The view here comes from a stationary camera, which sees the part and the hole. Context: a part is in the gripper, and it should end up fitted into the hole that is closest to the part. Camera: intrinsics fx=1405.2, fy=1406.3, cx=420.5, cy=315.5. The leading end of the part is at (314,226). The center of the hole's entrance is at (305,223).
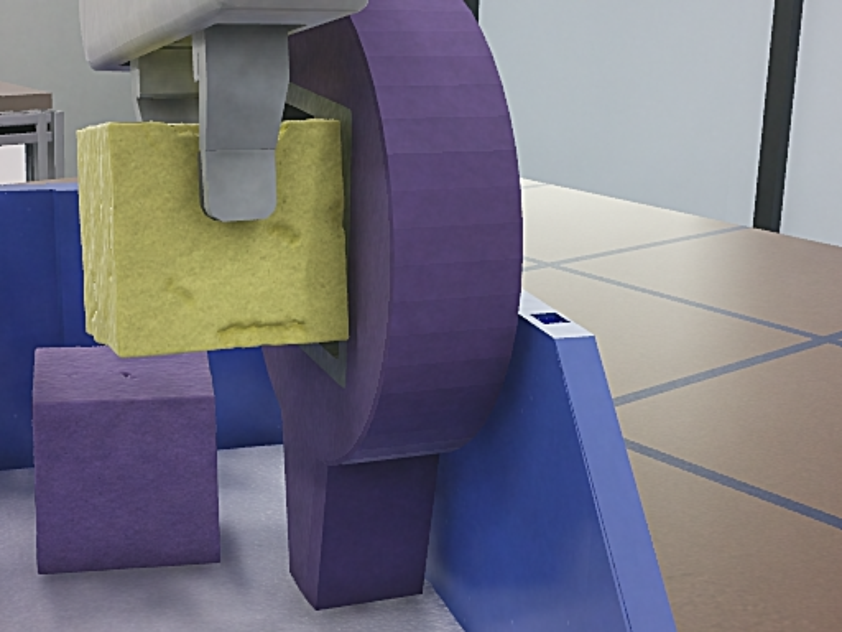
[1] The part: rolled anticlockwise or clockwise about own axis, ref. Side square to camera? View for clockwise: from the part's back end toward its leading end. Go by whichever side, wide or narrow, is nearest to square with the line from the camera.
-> Clockwise
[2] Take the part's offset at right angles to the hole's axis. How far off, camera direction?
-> 13.1 mm too close to the camera.
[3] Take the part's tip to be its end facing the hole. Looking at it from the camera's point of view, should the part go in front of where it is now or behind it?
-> behind
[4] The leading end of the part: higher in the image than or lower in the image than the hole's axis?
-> Lower
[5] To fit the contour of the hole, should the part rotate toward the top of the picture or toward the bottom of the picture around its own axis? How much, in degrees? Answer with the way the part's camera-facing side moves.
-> 10 degrees down
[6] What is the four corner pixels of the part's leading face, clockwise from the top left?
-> (281,124), (344,117), (351,341), (289,319)
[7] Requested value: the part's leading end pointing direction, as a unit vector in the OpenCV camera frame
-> [0.93, -0.07, 0.36]
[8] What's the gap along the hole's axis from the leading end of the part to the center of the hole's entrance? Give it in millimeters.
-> 1.4 mm
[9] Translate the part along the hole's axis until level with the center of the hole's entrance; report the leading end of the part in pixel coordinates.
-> (318,226)
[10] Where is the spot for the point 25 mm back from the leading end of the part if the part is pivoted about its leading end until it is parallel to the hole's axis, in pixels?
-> (229,230)
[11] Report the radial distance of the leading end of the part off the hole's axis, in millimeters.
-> 13.1
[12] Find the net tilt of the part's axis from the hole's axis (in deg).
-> 0
